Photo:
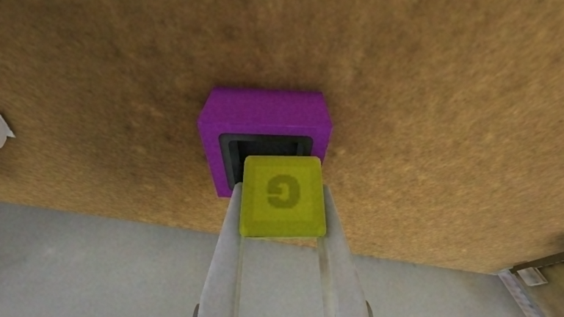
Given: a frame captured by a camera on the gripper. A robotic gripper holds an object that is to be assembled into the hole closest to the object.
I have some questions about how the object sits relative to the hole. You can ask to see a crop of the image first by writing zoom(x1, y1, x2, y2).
zoom(200, 90, 400, 290)
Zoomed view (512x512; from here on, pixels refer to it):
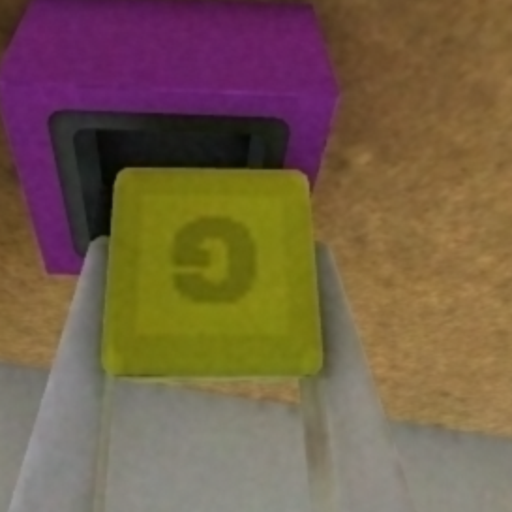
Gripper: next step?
Swing the object's back end 22° toward the camera, pivoting on its leading end. Shift the object 8.9 mm left and 8.5 mm away from the camera. Then push it straight in.
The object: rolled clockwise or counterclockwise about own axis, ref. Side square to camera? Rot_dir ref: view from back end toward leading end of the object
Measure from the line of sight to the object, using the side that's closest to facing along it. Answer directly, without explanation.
clockwise
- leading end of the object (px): (209,198)
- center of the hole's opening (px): (170,198)
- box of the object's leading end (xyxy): [115, 162, 308, 224]
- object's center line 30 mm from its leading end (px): (209,343)
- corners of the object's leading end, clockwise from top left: (115,162), (308,165), (278,224), (134,223)
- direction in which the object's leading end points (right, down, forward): [0.00, -0.92, 0.39]
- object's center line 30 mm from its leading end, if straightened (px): (210,324)
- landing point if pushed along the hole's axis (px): (209,173)
